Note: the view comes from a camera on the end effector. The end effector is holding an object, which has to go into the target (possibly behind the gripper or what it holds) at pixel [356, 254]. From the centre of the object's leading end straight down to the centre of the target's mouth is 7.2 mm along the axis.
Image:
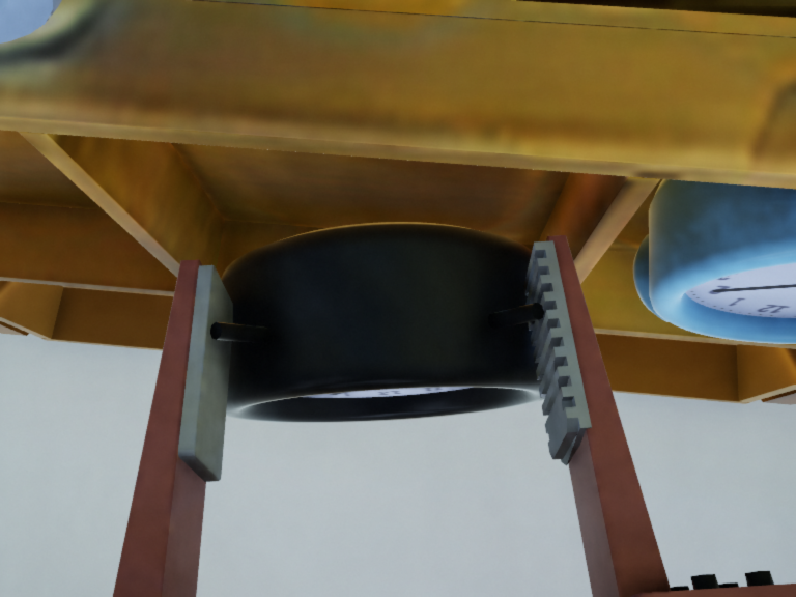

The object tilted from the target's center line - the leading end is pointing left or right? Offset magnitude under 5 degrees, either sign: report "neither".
Left
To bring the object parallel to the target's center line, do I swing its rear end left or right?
Left
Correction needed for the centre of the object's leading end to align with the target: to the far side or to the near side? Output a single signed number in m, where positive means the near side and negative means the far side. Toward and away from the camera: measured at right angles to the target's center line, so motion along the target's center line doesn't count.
-0.010
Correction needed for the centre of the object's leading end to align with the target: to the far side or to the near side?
Far side
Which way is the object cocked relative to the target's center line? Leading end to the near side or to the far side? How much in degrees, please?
1 degree to the near side
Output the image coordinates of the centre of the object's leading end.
[380, 269]
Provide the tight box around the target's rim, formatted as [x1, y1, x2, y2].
[44, 132, 631, 323]
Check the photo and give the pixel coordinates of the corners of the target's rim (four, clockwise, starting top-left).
[44, 132], [631, 176], [533, 323], [210, 295]
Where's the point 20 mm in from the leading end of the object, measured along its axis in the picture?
[384, 341]
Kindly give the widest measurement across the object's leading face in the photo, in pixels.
290
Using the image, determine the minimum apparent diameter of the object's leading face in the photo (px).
87
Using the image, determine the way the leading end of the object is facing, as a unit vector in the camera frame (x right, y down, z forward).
[-0.06, -0.97, 0.25]
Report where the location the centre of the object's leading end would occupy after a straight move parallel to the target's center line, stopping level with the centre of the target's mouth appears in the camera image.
[383, 244]
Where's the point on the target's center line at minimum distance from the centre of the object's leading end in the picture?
[353, 277]
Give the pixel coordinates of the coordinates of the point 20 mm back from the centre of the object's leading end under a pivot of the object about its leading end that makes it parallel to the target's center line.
[373, 340]
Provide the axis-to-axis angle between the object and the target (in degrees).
9
